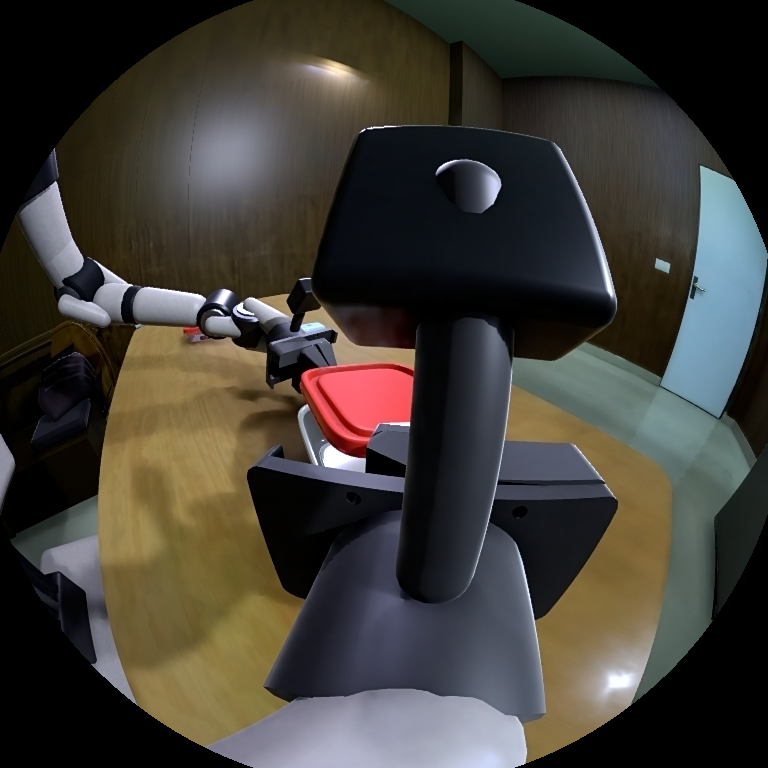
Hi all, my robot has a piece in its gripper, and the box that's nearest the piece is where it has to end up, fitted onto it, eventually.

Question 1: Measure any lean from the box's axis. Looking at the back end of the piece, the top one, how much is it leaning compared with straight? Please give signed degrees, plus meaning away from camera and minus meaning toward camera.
+10°
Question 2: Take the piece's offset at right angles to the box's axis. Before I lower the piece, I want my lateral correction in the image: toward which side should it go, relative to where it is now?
The left.
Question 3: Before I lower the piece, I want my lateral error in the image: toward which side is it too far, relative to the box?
The right.
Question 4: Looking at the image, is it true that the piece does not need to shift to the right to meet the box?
Yes
